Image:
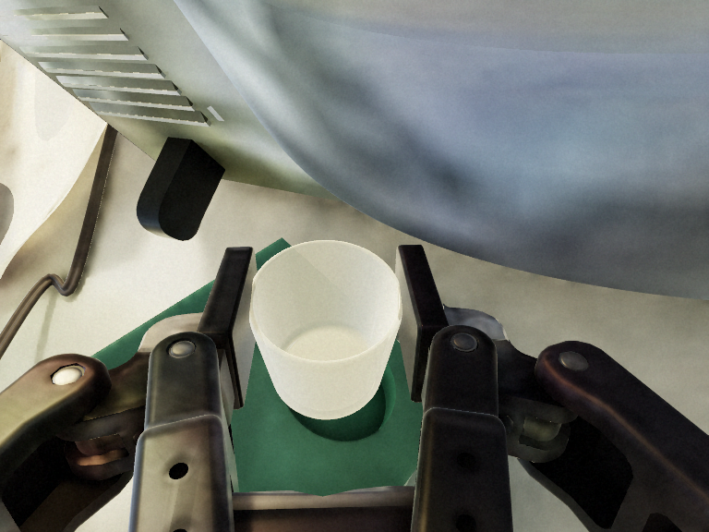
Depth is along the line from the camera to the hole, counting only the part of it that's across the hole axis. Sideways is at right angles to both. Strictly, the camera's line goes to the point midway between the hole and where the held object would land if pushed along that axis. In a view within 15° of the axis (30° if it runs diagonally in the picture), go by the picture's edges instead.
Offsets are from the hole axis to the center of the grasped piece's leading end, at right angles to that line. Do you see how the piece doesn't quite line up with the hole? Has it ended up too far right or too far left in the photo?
It's ended up too far left.
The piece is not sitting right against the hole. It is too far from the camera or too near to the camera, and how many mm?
Too near to the camera, by 2.8 mm.
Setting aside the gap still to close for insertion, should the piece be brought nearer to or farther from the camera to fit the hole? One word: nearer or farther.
farther
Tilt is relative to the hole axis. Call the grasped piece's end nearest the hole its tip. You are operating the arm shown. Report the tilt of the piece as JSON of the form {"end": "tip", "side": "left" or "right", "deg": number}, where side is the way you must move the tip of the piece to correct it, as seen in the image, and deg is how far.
{"end": "tip", "side": "left", "deg": 14}
